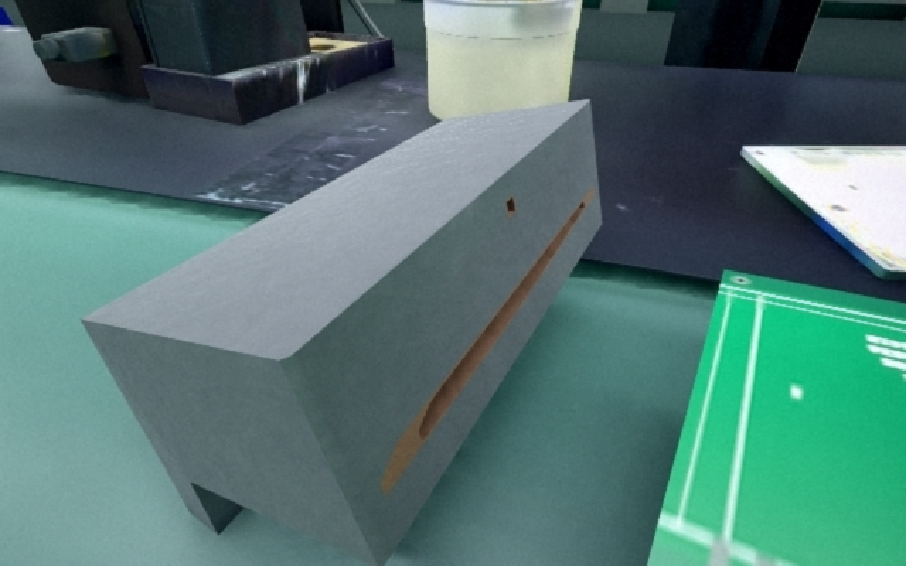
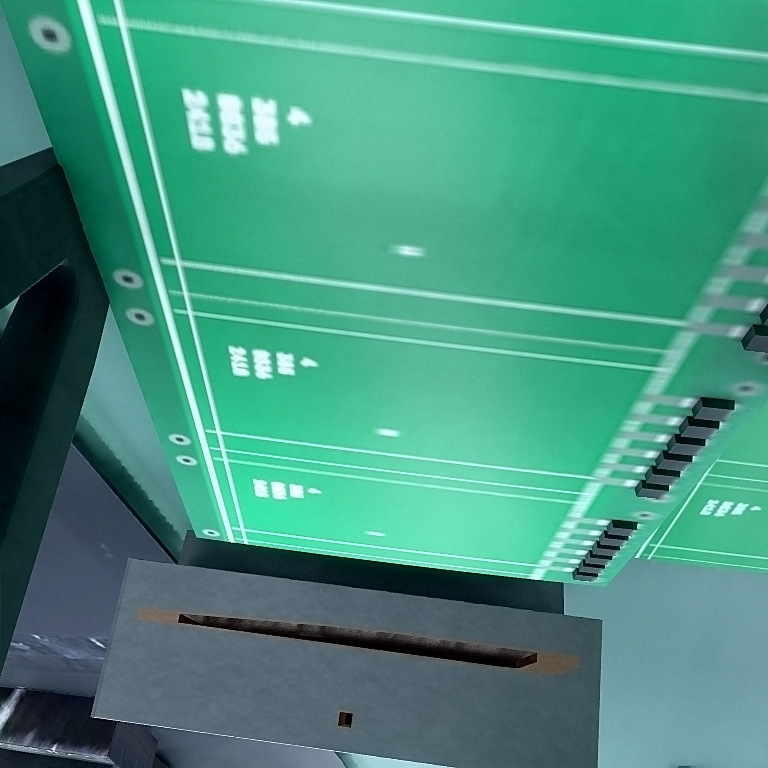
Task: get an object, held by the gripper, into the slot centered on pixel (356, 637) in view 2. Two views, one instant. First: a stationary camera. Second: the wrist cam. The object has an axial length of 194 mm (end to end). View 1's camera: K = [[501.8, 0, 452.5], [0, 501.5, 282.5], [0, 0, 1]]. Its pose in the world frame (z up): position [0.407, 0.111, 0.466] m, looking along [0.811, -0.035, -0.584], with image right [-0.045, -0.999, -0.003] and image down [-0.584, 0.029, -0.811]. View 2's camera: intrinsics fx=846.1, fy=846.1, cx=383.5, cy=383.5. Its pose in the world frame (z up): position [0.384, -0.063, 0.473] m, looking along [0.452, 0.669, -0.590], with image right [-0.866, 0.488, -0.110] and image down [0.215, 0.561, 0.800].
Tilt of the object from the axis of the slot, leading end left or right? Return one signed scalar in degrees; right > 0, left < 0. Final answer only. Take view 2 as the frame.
-3
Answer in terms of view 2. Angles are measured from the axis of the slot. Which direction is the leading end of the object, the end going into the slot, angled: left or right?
left
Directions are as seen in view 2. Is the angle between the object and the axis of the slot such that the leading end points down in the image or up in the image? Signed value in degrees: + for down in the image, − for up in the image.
10
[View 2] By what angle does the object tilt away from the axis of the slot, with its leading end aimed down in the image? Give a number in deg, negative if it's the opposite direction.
10
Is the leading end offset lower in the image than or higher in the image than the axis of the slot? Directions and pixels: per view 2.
higher
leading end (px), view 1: (692, 389)
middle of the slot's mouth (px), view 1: (525, 287)
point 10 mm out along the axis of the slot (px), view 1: (574, 290)
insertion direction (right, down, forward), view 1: [-0.85, -0.06, 0.53]
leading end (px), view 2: (400, 559)
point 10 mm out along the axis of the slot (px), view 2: (354, 633)
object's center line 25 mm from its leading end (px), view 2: (410, 508)
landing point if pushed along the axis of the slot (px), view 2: (398, 583)
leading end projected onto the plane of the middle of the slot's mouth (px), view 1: (521, 363)
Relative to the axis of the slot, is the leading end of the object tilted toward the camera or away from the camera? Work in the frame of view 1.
toward
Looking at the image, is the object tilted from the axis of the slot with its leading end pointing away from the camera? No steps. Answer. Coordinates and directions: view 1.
no
